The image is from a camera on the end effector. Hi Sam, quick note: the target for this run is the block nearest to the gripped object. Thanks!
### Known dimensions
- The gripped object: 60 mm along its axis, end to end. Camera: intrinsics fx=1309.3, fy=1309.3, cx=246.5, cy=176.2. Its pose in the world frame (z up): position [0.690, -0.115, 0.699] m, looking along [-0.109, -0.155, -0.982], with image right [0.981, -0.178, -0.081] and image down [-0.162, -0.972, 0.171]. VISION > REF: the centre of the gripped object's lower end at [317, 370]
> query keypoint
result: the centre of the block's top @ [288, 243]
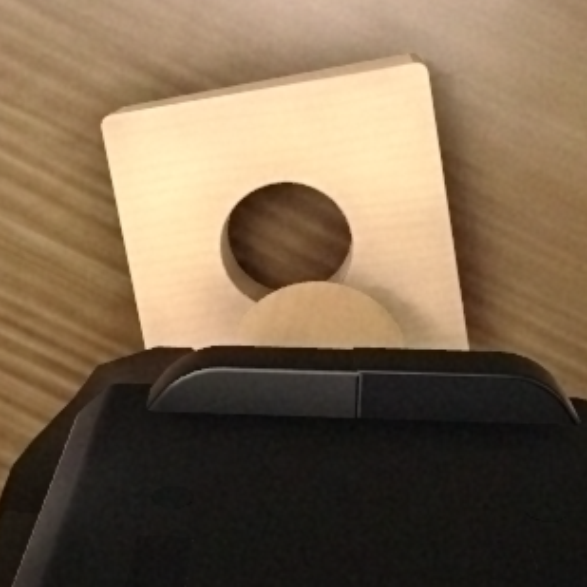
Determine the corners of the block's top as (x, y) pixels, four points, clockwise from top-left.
[98, 116], [426, 59], [475, 369], [158, 416]

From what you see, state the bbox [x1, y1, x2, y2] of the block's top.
[98, 59, 475, 416]

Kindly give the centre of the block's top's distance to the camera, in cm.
18.1 cm

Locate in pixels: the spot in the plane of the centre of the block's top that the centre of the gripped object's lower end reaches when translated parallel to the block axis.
[319, 346]

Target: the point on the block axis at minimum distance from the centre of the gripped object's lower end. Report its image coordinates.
[284, 261]

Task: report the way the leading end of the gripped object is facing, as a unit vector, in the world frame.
[-0.03, 0.02, -1.00]

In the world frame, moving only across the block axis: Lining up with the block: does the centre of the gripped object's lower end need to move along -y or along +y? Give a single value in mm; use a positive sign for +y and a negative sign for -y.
+15

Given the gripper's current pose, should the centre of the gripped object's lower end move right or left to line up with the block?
left

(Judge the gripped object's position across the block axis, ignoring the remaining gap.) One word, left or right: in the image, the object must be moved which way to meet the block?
left

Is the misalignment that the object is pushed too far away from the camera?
Yes

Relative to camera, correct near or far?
Near

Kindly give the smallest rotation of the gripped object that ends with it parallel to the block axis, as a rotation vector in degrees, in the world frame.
[-1, -2, 0]
